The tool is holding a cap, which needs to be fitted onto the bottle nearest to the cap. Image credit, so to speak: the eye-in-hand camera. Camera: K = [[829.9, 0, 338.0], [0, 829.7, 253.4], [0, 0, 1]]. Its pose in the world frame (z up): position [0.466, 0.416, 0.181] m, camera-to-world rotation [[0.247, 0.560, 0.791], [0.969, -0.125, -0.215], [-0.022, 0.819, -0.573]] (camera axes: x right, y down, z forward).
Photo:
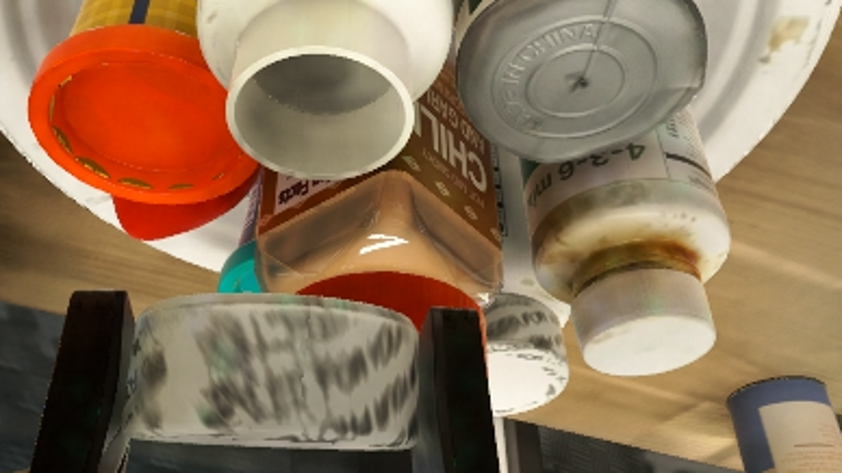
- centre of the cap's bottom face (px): (280, 317)
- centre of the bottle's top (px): (320, 120)
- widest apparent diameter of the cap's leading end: 277 px
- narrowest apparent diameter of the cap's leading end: 50 px
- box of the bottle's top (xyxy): [225, 46, 414, 181]
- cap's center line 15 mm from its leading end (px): (273, 427)
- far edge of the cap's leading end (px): (281, 339)
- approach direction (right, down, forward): [0.02, -0.82, 0.57]
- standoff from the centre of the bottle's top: 38.1 mm
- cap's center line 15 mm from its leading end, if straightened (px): (273, 418)
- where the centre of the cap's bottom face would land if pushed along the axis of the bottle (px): (294, 119)

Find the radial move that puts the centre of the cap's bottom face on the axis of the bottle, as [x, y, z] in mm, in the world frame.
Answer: [1.2, 4.0, 0.0]

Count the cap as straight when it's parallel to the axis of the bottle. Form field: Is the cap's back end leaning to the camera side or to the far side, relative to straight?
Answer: The back end leans 20° to the far side.

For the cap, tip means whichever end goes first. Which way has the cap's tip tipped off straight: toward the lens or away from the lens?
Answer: Toward the lens, by 20°.

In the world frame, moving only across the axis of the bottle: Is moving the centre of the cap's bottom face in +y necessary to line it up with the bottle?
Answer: yes

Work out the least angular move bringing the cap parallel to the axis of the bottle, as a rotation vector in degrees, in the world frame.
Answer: [-6, -19, 0]
